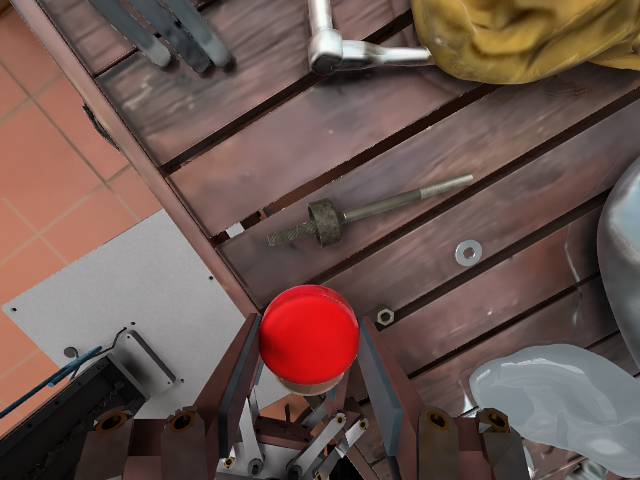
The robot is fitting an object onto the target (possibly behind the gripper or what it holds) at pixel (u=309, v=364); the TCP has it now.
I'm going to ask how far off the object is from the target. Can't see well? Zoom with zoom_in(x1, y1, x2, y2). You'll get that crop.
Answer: zoom_in(160, 180, 430, 450)
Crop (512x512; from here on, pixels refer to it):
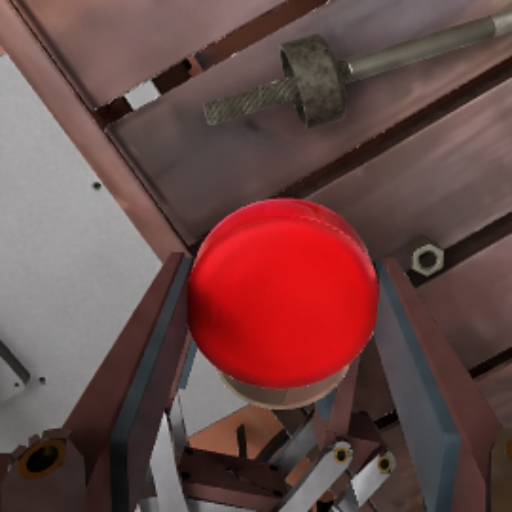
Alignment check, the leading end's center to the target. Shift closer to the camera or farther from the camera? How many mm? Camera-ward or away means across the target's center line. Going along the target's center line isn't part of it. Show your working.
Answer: Leading end at (283,281), target at (283,350)
Gap along the axis ≈ 12.3 mm
Pushed straight on, it lands at (282,260)
Its miss has a component of 89.1 px closer to the camera
Scale that way ≈ 2.56 px/mm
Offset = 89.1 / 2.56 = 34.8 mm
So: 34.8 mm farther
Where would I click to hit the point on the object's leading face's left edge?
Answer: (192,286)
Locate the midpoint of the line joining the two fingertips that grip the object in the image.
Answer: (283,280)
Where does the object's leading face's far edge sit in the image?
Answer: (285,358)
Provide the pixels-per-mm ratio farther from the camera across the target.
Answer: 2.4
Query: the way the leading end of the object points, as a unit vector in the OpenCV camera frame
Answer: [-0.06, -0.21, 0.98]
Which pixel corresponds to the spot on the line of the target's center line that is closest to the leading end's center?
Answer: (284,377)
